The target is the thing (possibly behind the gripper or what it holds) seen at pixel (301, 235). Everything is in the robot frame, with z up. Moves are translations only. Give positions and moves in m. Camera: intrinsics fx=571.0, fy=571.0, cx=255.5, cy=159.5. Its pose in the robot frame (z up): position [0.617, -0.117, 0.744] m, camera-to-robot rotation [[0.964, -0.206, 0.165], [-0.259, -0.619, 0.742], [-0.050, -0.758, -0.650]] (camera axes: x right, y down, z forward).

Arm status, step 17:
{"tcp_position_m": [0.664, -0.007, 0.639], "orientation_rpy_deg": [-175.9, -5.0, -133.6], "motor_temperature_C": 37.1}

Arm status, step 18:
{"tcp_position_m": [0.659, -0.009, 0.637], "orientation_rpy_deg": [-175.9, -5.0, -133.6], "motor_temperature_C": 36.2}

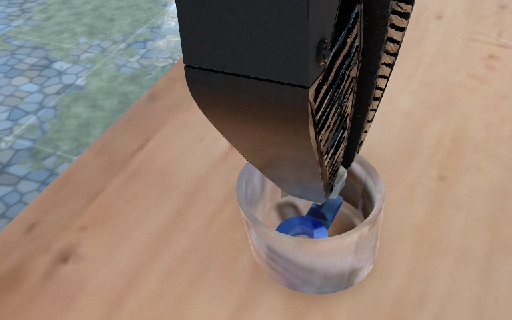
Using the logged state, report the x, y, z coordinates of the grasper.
[0.659, -0.009, 0.637]
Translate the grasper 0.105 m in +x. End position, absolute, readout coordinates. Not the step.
[0.764, -0.009, 0.637]
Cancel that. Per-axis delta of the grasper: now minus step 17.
[-0.005, -0.002, -0.002]
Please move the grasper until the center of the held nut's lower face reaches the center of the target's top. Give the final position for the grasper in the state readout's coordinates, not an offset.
[0.654, -0.008, 0.617]
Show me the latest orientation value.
[-175.9, -5.0, -133.6]
